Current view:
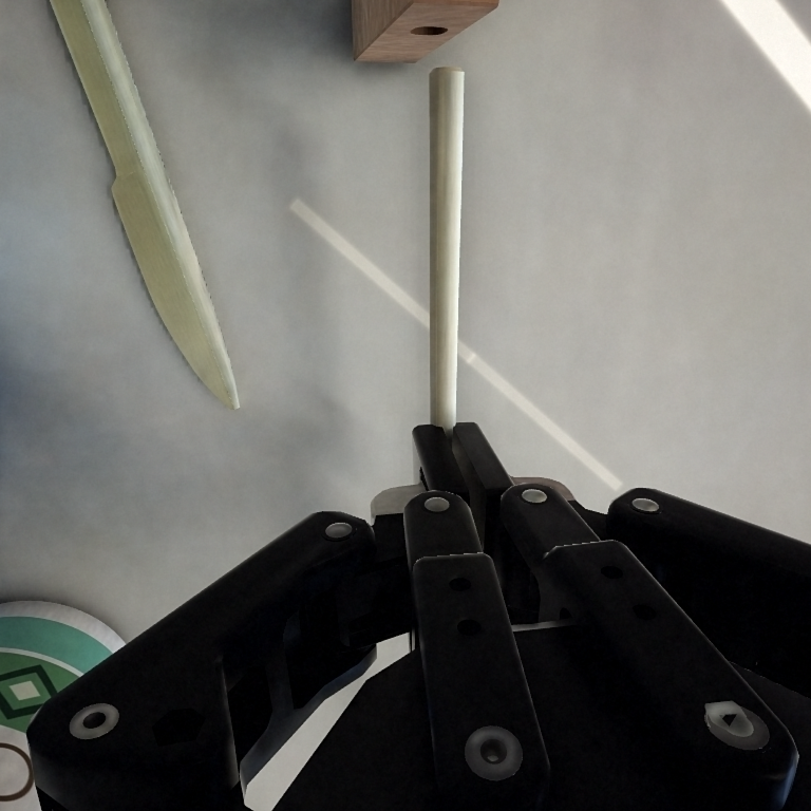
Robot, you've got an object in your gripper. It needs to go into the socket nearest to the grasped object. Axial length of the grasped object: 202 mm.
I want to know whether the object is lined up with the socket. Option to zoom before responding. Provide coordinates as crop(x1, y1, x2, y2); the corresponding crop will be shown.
crop(300, 0, 530, 230)
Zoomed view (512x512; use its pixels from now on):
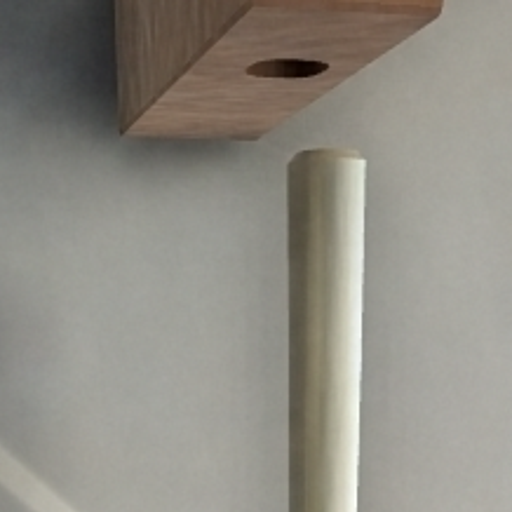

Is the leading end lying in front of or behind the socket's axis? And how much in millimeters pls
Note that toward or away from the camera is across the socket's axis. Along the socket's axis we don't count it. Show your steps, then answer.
Leading end at (326, 152), socket at (286, 69)
Gap along the axis ≈ 7.5 mm
Pushed straight in, it lands at (326, 58)
Its miss has a component of 9.8 px toward the viewer
Scale that way ≈ 2.6 px/mm
Offset = 9.8 / 2.6 = 3.8 mm
Answer: 3.8 mm in front

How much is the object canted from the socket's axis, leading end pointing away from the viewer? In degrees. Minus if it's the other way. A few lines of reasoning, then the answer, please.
If it were straight, the object would be seen about 81° from end-on
It's seen about 85° from end-on
Its back end leans 85 - 81 = 4° away from the viewer, so its leading end points toward the viewer
Answer: -4
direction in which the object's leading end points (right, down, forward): [-0.02, -0.94, -0.35]
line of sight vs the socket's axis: 78°
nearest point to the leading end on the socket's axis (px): (287, 160)
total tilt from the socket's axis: 4°
